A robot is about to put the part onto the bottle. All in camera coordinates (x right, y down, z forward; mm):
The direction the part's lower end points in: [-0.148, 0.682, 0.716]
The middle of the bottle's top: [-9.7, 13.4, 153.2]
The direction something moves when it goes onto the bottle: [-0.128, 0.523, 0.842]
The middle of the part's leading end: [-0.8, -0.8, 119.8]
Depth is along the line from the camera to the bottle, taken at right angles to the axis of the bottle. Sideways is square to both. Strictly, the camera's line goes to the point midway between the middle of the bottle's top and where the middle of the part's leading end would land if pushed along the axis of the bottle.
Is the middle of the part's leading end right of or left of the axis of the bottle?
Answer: Right
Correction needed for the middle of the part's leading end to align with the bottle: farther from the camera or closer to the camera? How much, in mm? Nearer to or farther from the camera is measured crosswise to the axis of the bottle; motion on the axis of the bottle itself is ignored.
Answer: Farther, 4.9 mm
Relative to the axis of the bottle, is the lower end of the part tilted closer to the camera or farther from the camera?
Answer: Closer
